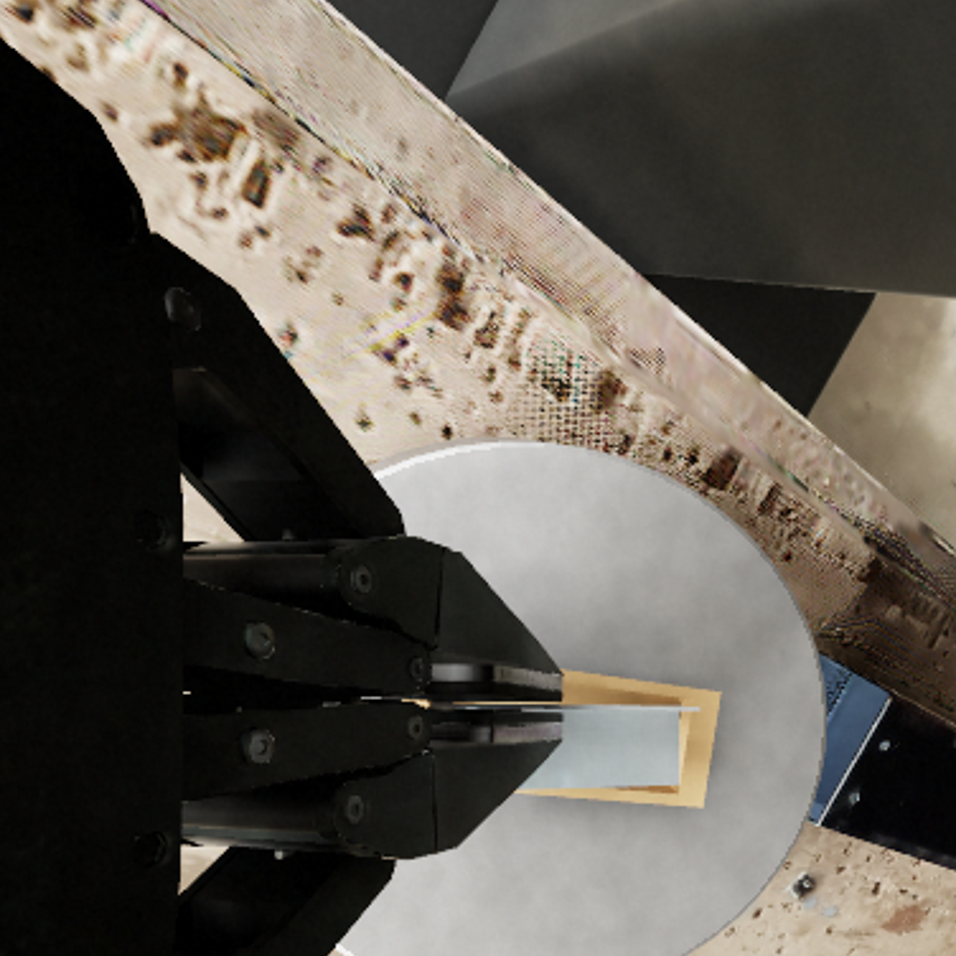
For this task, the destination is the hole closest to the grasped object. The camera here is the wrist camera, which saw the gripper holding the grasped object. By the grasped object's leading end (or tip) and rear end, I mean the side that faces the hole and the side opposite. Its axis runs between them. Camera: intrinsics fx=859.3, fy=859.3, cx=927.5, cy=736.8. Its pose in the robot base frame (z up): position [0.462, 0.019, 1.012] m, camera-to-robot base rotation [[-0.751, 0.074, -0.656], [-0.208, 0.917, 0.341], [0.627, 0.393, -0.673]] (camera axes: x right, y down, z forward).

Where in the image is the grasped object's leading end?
[563, 746]

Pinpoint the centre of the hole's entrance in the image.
[564, 733]

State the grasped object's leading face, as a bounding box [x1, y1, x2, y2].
[430, 703, 678, 792]

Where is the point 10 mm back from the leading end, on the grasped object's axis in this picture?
[569, 748]

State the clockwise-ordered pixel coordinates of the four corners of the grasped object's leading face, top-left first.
[430, 703], [678, 707], [678, 784], [431, 792]

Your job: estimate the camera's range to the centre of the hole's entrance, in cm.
20.3 cm

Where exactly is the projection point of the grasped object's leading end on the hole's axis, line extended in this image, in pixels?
[569, 741]

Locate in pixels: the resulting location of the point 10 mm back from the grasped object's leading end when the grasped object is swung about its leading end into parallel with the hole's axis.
[567, 754]

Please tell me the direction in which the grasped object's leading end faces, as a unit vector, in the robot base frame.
[-0.19, 0.38, -0.91]

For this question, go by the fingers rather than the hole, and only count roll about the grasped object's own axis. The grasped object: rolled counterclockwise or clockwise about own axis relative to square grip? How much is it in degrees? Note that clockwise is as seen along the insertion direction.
counterclockwise, 1°

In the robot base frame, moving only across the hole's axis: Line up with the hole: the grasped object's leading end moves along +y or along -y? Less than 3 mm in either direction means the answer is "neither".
neither

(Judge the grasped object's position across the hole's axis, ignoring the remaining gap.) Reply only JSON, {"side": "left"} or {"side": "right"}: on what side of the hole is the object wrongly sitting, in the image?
{"side": "left"}

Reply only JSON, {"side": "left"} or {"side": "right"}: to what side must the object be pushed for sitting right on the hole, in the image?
{"side": "right"}

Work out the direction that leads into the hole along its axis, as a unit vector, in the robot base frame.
[-0.24, 0.26, -0.93]

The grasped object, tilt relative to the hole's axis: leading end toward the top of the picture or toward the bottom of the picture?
down

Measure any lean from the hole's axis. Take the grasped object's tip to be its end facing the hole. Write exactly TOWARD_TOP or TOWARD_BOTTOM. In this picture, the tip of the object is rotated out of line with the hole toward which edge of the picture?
TOWARD_BOTTOM

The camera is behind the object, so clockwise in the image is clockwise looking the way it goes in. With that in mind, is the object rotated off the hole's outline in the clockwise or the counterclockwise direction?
It's rotated off in the counterclockwise direction.

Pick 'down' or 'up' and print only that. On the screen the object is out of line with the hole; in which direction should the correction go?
up

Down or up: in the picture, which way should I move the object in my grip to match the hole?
up

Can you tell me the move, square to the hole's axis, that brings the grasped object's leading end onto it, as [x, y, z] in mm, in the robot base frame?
[-1.2, -1.2, 0.0]

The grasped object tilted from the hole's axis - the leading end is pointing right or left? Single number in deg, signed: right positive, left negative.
-3

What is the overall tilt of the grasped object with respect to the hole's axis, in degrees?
7°

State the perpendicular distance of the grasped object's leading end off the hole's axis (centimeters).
0.2 cm
